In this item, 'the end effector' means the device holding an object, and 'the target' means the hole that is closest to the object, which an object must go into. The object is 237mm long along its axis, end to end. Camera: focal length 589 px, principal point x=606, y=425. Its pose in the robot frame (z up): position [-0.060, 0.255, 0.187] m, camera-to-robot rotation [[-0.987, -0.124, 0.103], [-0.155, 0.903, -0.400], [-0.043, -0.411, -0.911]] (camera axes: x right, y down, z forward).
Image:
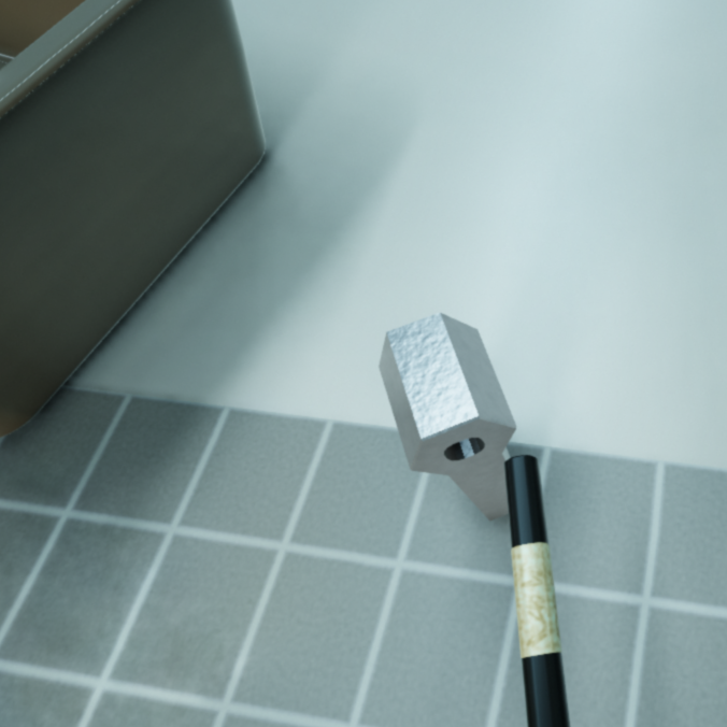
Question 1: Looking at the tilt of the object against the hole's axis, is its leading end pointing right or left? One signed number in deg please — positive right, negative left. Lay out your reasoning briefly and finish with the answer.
Leading end at x=521, y=460
30 mm back along its center line: x=536, y=604
If it were straight, that would be at x=573, y=592
The difference has a component of 39.1 px left
At about 5.26 px/mm, that's 39.1 / 5.26 = 7.4 mm
Its back end leans asin(7.4 / 30) = 14° that way, so its leading end points right
Final answer: 14
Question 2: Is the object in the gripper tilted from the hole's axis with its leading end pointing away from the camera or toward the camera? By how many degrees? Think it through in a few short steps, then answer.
If it were straight, the object would be seen about 67° from end-on
It's seen about 69° from end-on
Its back end leans 69 - 67 = 2° away from the camera, so its leading end points toward the camera
Final answer: 2° toward
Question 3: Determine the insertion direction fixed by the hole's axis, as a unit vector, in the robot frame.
[0.53, -0.85, 0.00]
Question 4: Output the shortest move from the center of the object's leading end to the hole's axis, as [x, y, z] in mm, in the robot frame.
[10.3, 6.5, -14.5]
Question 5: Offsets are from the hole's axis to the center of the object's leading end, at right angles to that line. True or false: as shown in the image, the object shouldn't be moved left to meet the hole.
False
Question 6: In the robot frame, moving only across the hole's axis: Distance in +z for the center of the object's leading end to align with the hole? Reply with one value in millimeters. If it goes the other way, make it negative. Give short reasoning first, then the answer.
Move right ≈ -11.0 mm, along [-0.84, -0.53, -0.08]
Move away from the camera ≈ 15.4 mm, along [0.07, 0.04, -1.00]
z: -11.0 × -0.08 + 15.4 × -1.0 = -14.5 mm
Final answer: -14.5
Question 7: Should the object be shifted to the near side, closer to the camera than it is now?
No
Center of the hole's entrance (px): x=464, y=449
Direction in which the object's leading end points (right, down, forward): [-0.15, -0.91, 0.39]
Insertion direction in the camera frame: [-0.39, -0.83, 0.39]
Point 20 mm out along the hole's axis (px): x=490, y=523
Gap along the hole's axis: 14.6 mm
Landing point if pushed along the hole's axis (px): x=499, y=404
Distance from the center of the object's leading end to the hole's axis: 18.9 mm
